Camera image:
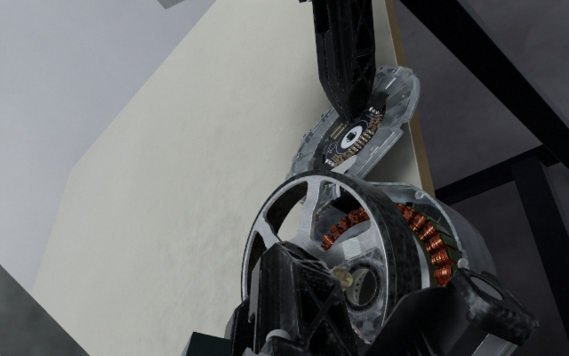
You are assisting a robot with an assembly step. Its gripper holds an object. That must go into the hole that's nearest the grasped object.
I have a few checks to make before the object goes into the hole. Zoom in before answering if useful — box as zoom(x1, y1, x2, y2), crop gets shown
zoom(300, 230, 400, 330)
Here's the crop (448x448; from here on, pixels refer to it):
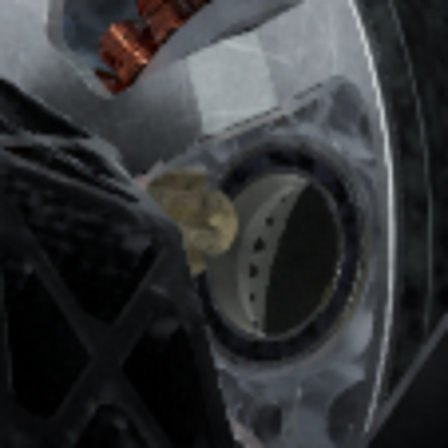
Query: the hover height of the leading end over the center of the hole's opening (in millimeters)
2.3
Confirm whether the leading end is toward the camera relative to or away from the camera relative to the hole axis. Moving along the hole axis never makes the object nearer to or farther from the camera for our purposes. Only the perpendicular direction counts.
Away
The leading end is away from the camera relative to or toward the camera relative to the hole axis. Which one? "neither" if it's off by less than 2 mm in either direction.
Away
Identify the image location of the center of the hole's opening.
(271, 253)
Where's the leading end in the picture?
(213, 222)
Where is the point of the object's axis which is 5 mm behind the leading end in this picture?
(177, 220)
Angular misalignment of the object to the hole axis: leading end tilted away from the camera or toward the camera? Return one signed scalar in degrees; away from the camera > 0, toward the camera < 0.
3
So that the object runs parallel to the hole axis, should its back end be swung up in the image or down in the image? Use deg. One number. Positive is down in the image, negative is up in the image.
-11
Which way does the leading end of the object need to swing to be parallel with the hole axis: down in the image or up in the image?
Down
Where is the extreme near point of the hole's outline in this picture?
(332, 274)
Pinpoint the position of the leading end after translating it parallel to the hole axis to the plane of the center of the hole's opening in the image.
(228, 227)
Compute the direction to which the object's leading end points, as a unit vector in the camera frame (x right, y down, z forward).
[0.76, 0.18, 0.63]
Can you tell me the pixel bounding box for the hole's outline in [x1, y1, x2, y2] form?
[211, 173, 336, 335]
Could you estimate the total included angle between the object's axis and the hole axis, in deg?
11
